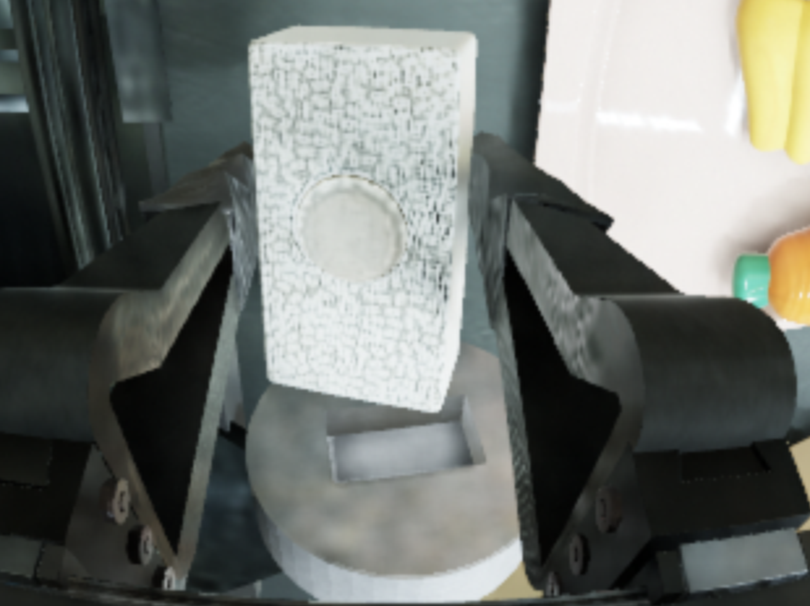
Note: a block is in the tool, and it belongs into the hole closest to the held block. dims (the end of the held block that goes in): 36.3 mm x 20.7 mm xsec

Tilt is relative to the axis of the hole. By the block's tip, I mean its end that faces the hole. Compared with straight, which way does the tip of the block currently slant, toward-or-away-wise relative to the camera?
Toward the camera
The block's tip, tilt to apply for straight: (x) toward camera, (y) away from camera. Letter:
y
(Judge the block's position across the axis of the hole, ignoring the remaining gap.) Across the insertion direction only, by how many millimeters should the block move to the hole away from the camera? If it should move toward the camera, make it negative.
+13 mm
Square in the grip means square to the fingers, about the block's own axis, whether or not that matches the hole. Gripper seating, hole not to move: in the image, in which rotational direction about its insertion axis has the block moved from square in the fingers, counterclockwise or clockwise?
Clockwise
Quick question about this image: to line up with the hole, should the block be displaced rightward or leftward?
It should be displaced rightward.
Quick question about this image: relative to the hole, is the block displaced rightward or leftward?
It's displaced leftward.
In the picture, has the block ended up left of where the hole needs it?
Yes
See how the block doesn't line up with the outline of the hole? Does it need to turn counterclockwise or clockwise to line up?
counterclockwise
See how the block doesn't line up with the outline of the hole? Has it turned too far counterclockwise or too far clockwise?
clockwise
